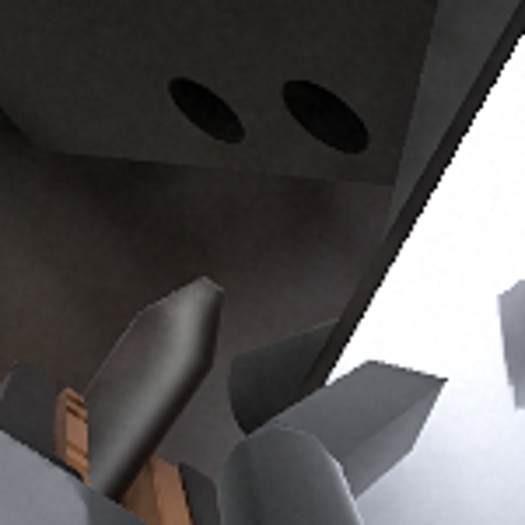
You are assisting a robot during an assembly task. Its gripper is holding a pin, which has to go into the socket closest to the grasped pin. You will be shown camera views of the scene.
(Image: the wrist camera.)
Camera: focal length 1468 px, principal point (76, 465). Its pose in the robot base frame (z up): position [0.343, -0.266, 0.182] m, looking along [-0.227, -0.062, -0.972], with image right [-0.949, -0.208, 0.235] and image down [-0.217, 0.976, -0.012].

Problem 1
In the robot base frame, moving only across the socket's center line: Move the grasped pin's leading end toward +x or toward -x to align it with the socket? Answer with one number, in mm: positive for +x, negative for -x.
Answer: 1.5
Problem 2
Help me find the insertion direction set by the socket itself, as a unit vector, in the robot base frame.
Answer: [-0.44, -0.90, 0.00]
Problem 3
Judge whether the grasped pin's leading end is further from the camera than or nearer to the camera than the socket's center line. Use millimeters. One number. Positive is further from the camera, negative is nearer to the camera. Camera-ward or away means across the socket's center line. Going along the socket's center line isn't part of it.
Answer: 2.8
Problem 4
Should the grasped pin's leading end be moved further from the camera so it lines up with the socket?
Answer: no
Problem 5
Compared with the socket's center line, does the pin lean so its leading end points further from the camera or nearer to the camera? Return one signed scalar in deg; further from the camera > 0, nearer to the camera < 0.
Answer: -22.8
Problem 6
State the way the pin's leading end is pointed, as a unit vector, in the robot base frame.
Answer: [-0.29, -0.88, 0.37]
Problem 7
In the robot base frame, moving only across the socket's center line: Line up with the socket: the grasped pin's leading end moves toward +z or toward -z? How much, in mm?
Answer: 2.6 mm +z
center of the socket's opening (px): (325, 117)
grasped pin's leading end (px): (213, 284)
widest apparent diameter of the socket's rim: 106 px
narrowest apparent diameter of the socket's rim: 47 px
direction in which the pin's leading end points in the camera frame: [0.54, -0.80, -0.24]
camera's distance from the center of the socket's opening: 13.5 cm
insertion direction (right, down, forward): [0.60, -0.78, 0.16]
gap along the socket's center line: 17.5 mm
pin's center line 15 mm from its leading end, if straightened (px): (112, 416)
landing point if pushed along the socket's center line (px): (327, 136)
